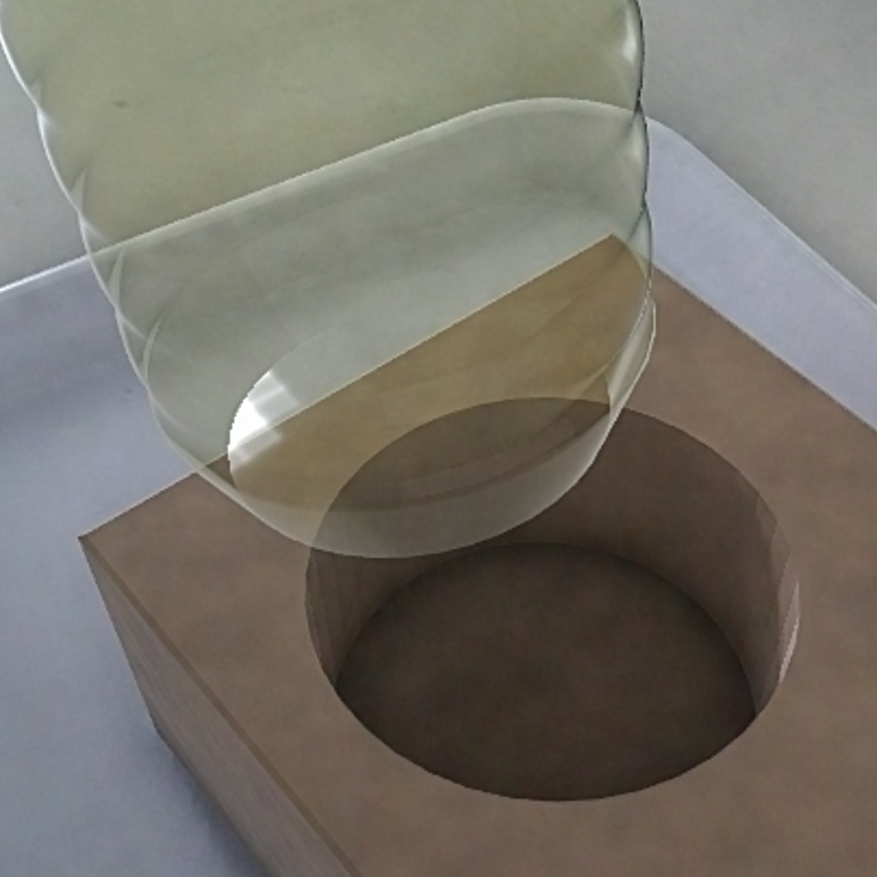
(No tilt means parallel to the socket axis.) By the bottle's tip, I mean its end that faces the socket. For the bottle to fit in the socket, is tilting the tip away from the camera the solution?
Yes
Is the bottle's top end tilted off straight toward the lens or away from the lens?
Away from the lens, 7 degrees.
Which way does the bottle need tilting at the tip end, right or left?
Left
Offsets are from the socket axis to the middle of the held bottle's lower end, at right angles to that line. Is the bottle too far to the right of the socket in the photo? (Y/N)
N
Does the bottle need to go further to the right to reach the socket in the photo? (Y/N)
Y
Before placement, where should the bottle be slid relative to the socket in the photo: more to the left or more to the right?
It should be slid more to the right.
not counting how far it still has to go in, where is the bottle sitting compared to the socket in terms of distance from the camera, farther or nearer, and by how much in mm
farther, 15.5 mm
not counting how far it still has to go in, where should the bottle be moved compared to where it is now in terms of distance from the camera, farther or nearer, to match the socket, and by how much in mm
nearer, 15.5 mm
